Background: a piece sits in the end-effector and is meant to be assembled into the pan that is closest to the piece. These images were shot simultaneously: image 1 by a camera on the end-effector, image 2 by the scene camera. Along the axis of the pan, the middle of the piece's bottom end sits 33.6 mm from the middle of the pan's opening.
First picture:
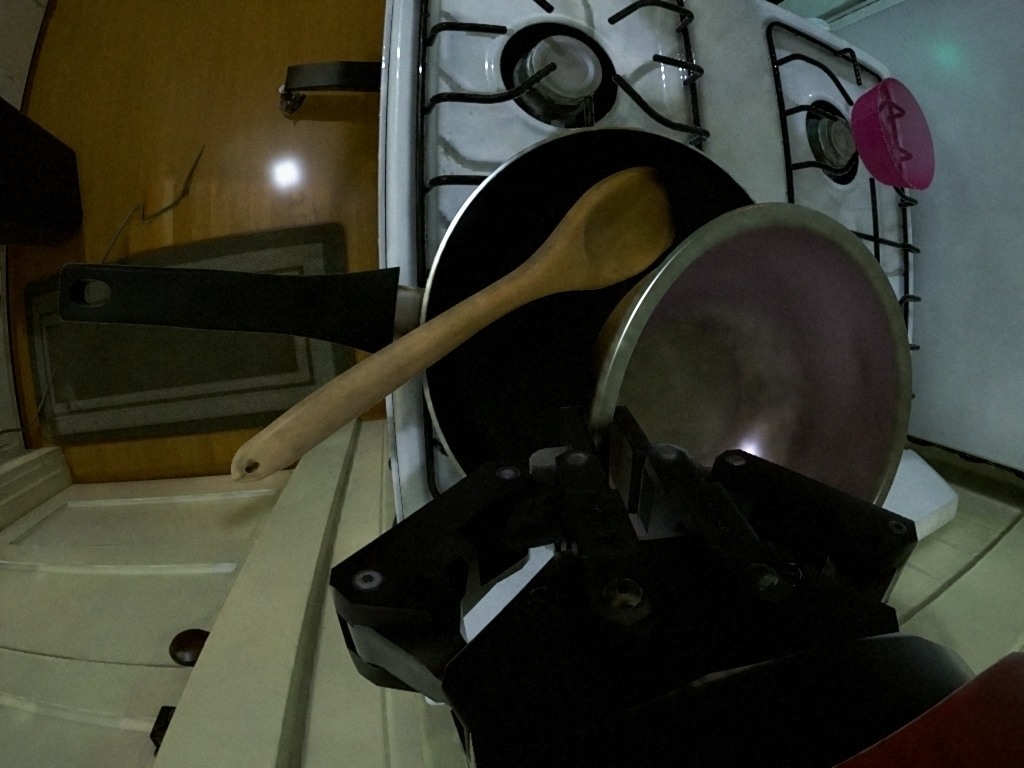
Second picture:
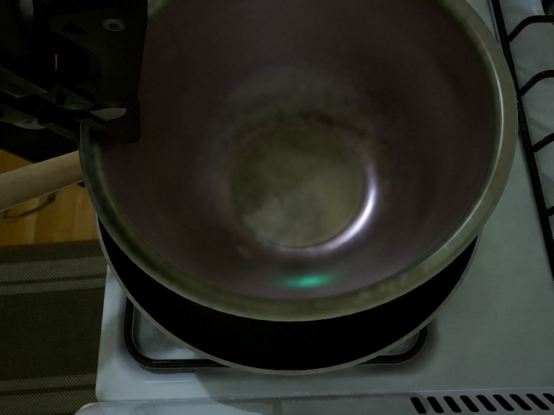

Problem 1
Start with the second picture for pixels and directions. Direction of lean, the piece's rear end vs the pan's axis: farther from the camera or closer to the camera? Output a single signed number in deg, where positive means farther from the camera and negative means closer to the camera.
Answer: 1
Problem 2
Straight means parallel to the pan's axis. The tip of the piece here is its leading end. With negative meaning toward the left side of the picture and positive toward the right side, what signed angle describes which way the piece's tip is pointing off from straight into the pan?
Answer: +3°
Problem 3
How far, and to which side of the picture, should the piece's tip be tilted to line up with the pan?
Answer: 3° to the left
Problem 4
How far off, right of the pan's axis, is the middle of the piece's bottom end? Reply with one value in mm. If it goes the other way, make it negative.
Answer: 5
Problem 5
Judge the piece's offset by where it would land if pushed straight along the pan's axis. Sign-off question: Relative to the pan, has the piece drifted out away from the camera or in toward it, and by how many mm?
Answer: In toward the camera, 25 mm
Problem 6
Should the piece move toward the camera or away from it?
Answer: away
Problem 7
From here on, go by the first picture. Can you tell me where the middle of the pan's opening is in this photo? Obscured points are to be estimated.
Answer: (647, 343)
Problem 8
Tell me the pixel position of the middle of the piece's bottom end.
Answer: (682, 395)
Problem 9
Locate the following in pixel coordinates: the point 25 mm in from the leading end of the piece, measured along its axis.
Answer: (707, 403)
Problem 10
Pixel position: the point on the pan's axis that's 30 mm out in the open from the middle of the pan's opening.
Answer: (674, 348)
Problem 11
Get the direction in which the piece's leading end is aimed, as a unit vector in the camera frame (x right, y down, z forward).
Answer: [-0.20, -0.15, 0.97]
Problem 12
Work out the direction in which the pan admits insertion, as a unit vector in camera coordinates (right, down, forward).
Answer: [-0.25, -0.16, 0.96]
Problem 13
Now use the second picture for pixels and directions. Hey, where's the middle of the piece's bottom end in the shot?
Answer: (296, 184)
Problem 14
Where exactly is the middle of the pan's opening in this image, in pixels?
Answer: (288, 167)
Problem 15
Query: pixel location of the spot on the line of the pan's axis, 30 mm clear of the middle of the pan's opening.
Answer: (289, 147)
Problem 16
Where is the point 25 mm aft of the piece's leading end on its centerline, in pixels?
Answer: (295, 166)
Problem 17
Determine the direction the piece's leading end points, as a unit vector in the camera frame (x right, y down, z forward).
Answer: [0.07, 0.34, 0.94]
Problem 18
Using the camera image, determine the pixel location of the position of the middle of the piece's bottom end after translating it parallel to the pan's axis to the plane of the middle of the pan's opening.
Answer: (295, 203)
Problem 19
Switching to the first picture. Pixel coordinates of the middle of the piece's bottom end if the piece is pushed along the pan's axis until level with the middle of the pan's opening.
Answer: (651, 385)
